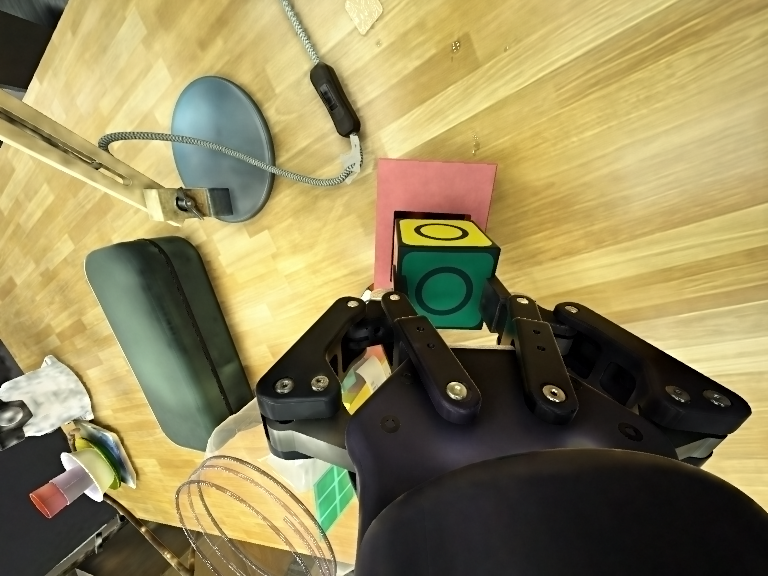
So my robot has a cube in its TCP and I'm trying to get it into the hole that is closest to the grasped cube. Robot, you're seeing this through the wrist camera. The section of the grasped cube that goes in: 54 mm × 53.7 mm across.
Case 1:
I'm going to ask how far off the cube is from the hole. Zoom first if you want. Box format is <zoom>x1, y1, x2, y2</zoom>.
<zoom>350, 180, 510, 340</zoom>
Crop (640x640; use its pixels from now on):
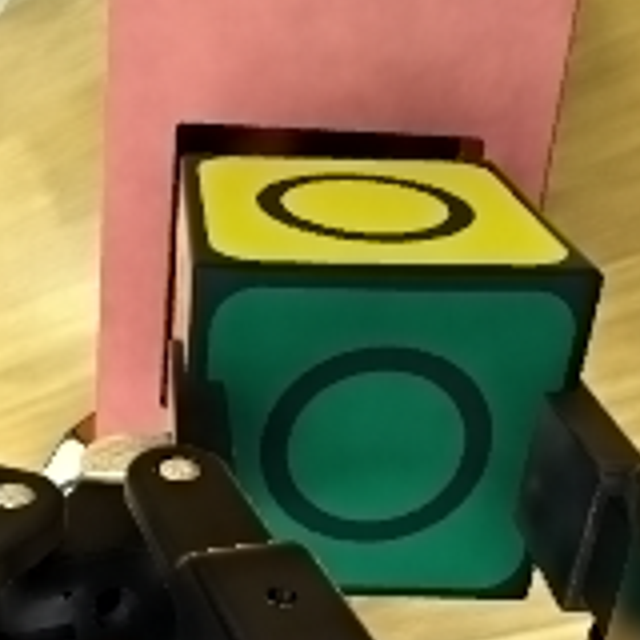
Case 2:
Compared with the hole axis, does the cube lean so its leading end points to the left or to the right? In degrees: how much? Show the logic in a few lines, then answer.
Leading end at (321, 300)
50 mm back along its center line: (369, 432)
If it were straight, that would be at (352, 391)
The difference has a component of 20.6 px to the right
At about 7.12 px/mm, that's 20.6 / 7.12 = 2.9 mm
Its back end leans asin(2.9 / 50) = 3° that way, so its leading end points to the left
So: Left, 3°
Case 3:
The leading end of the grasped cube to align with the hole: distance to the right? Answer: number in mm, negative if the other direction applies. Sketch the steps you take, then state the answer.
Leading end at (321, 300), hole at (314, 280)
Gap along the axis ≈ 5.5 mm
Pushed straight in, it lands at (319, 293)
Its miss has a component of 5.8 px to the right
Scale that way ≈ 5.39 px/mm
Offset = 5.8 / 5.39 = 1.1 mm
So: -1.1
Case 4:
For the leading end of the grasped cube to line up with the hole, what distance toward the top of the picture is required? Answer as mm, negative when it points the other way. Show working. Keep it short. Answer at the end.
Leading end at (321, 300), hole at (314, 280)
Gap along the axis ≈ 5.5 mm
Pushed straight in, it lands at (319, 293)
Its miss has a component of 12.0 px toward the bottom of the picture
Scale that way ≈ 5.24 px/mm
Offset = 12.0 / 5.24 = 2.3 mm
So: +2.3
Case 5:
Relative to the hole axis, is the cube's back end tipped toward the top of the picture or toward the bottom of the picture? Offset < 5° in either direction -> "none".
Down
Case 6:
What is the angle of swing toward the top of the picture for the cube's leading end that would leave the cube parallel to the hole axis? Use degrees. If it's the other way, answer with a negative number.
-7
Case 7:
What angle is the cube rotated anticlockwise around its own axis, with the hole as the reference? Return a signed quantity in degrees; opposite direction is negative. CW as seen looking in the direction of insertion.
+1
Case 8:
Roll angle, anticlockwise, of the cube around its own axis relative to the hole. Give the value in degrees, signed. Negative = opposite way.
+1
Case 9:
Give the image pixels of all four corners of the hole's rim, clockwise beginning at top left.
(175, 121), (487, 138), (441, 427), (159, 408)
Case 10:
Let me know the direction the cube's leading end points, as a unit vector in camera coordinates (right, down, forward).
[0.01, -0.48, 0.88]
